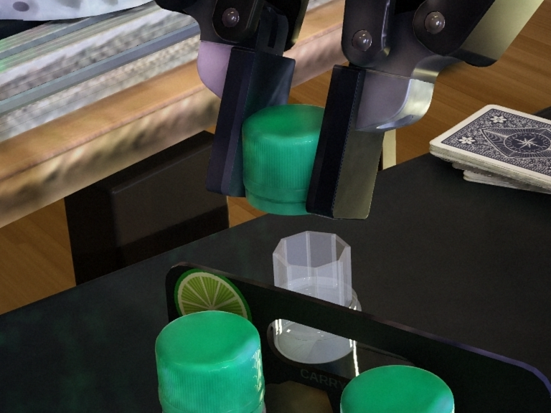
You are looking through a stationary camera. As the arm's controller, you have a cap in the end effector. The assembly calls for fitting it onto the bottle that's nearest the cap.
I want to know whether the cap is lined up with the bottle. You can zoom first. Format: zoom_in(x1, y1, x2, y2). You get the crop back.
zoom_in(170, 70, 460, 360)
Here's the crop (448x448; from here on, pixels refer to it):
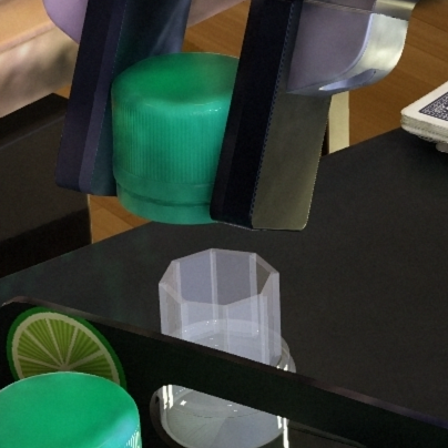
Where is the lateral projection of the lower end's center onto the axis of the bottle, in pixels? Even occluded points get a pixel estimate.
x=214, y=172
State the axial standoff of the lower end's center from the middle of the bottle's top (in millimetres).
20.9 mm
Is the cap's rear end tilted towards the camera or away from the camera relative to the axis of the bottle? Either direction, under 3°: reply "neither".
Away
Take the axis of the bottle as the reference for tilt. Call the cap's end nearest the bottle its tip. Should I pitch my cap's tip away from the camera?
Yes.
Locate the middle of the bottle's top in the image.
x=219, y=278
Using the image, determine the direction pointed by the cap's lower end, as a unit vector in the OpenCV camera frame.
[0.04, 0.90, 0.43]
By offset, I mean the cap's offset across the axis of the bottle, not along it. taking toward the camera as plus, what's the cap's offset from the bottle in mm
+6.6 mm
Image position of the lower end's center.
x=192, y=192
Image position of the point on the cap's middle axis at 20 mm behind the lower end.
x=188, y=81
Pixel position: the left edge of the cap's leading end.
x=116, y=195
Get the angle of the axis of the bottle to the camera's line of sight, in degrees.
59°
